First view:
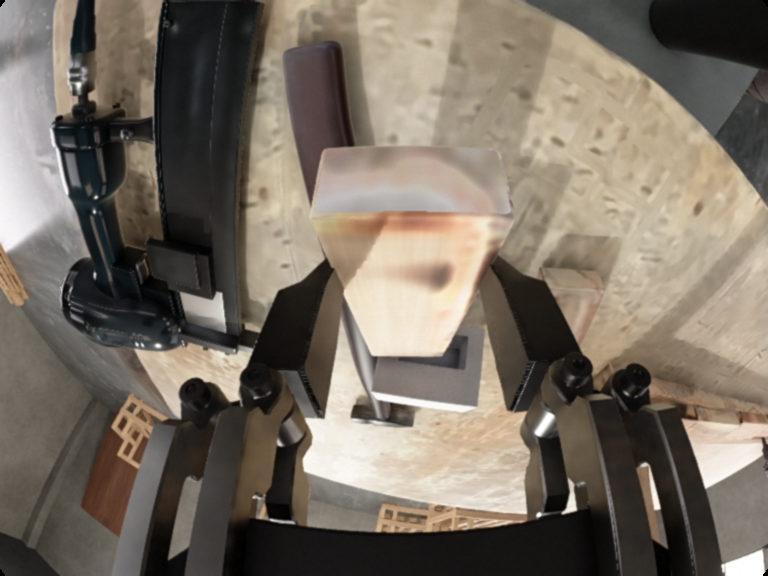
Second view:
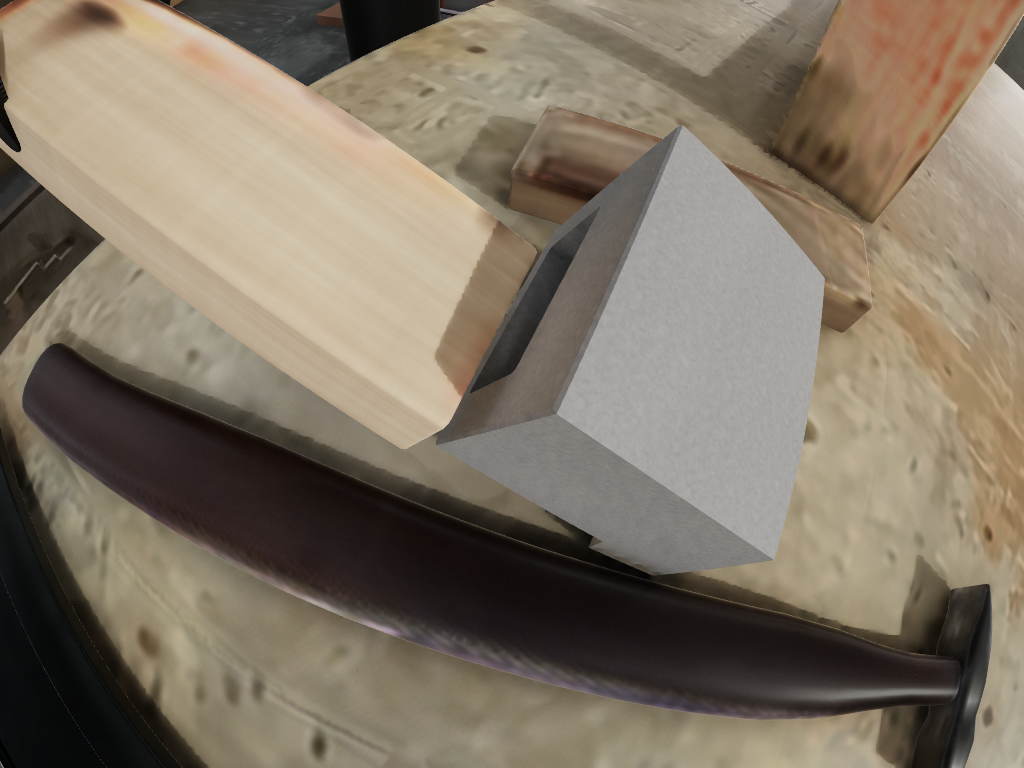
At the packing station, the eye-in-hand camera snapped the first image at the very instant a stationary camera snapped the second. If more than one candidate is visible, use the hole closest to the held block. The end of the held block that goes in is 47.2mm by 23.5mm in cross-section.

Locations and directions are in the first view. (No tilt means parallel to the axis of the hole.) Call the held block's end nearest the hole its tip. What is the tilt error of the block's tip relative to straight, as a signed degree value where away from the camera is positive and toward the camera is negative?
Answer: +1.9°
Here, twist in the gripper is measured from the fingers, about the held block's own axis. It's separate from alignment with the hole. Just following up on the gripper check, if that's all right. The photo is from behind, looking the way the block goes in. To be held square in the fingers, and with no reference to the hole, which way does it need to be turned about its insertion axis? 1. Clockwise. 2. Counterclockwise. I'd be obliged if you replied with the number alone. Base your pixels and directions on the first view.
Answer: 2
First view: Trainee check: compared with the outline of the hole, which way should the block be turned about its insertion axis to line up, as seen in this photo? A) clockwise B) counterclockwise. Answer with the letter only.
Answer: A
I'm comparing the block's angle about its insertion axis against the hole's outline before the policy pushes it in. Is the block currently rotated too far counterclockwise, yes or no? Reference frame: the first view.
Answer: Yes.
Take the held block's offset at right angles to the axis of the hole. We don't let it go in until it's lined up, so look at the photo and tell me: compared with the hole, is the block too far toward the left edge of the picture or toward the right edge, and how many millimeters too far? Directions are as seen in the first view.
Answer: Toward the left edge, 18 mm
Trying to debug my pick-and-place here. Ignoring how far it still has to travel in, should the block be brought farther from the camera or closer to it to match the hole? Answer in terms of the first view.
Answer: Closer
